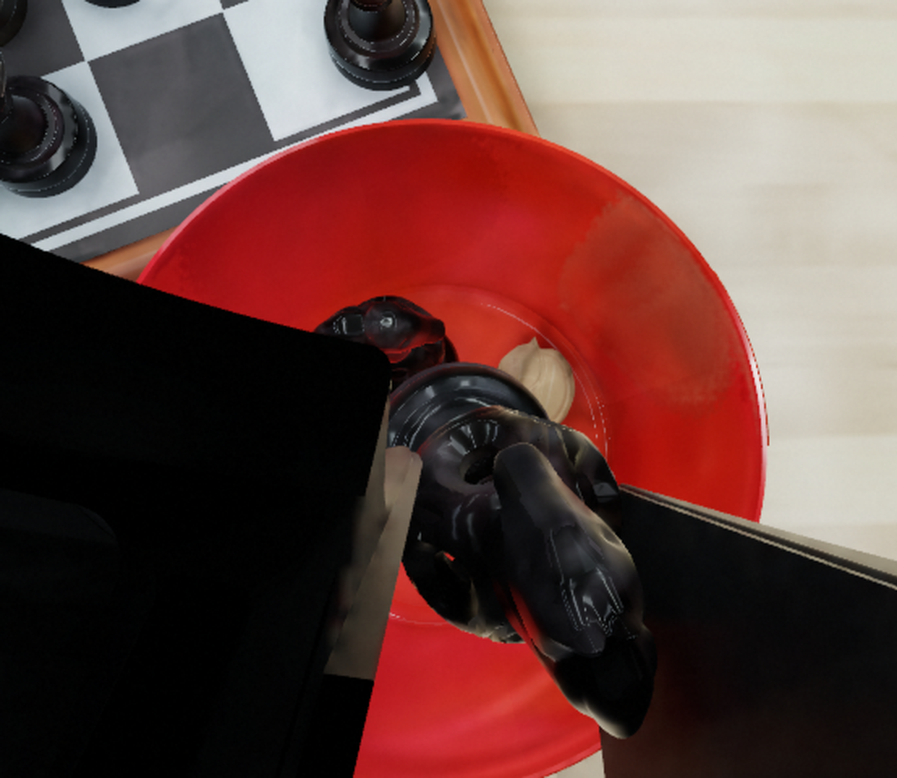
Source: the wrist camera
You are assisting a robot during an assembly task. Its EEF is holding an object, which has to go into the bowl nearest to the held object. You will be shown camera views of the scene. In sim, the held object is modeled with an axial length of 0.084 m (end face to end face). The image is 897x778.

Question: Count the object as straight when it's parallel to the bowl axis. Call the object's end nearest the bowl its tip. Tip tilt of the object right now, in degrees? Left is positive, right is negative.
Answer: +6.5°

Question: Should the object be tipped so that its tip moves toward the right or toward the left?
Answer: Its tip should move toward the right.

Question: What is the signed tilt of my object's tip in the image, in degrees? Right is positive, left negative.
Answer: -6.5°

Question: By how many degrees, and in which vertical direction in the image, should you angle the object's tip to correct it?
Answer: 9.5° down

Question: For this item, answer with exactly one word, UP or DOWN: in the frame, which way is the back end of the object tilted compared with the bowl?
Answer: DOWN

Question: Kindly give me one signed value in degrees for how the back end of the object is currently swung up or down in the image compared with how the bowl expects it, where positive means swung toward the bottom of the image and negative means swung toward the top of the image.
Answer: +9.5°

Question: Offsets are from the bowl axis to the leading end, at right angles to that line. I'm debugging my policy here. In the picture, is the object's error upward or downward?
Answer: Downward

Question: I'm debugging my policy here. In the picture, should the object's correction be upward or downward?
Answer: Upward

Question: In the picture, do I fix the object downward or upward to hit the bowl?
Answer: Fix it upward in the picture.

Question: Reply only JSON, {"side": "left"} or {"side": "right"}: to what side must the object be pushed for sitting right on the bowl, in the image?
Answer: {"side": "left"}

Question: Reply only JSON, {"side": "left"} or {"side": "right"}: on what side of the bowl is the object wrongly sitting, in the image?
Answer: {"side": "right"}
